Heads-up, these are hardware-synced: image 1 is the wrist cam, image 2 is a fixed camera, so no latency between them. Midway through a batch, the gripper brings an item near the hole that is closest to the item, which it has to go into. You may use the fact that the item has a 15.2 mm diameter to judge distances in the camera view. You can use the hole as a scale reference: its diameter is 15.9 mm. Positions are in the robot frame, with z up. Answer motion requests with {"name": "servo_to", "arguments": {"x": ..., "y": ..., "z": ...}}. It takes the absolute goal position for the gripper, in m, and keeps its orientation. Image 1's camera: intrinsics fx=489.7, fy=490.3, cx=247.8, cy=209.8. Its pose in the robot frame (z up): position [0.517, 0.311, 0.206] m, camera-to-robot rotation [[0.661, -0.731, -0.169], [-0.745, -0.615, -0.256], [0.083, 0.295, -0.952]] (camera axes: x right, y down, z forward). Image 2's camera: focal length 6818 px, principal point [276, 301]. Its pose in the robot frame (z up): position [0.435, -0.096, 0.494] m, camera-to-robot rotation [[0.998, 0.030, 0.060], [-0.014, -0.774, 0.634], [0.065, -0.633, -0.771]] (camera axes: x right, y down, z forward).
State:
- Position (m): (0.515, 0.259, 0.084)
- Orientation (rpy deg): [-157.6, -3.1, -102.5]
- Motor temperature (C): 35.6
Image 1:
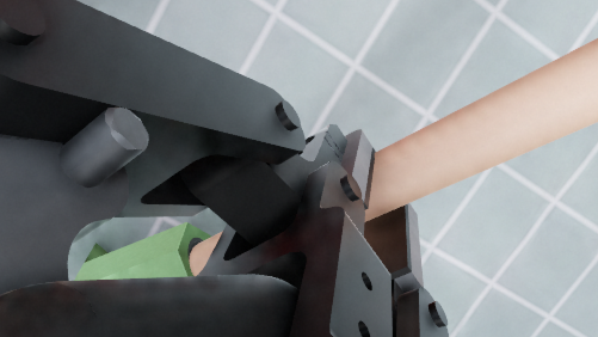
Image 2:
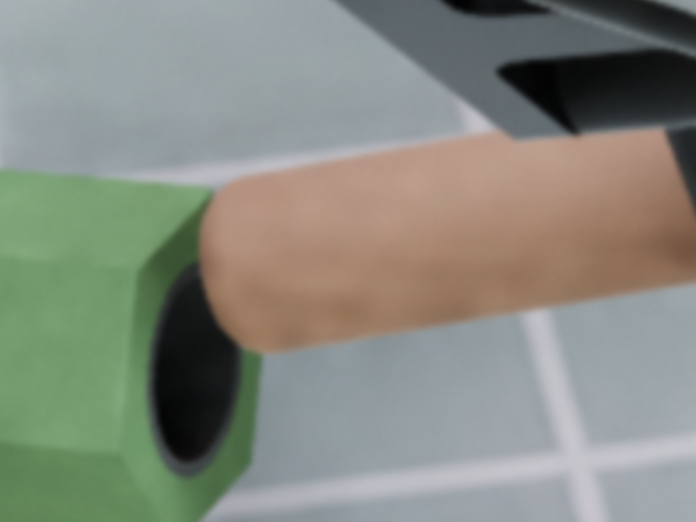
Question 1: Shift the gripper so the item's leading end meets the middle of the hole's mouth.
{"name": "servo_to", "arguments": {"x": 0.513, "y": 0.257, "z": 0.073}}
